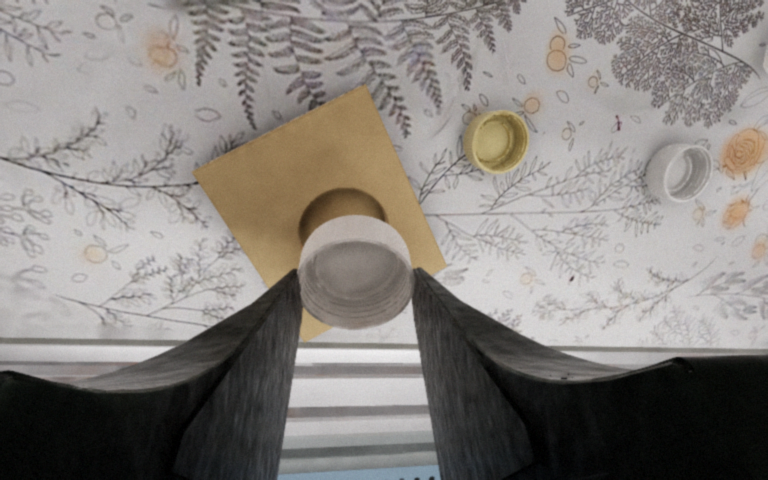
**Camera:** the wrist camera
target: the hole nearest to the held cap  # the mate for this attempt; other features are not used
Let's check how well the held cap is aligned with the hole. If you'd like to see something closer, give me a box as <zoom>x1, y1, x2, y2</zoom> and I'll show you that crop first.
<zoom>260, 130, 480, 350</zoom>
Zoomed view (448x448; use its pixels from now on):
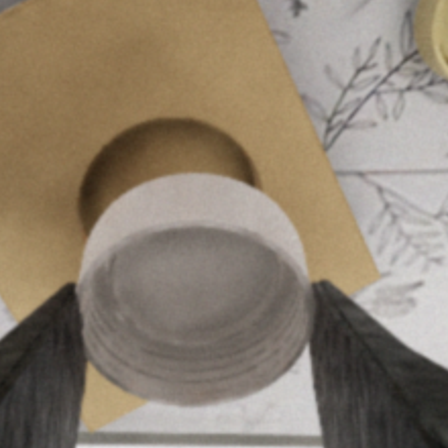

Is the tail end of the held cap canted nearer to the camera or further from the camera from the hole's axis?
Further

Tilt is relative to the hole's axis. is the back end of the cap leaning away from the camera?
yes
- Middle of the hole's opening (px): x=172, y=210
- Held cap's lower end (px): x=194, y=263
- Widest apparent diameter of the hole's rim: 187 px
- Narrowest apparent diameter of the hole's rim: 177 px
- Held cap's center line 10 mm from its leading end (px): x=195, y=297
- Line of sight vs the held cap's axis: 36°
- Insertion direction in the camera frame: [-0.21, -0.30, 0.93]
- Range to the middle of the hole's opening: 18.2 cm
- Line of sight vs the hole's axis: 18°
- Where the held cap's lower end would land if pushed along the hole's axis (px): x=173, y=212
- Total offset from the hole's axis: 0.6 mm
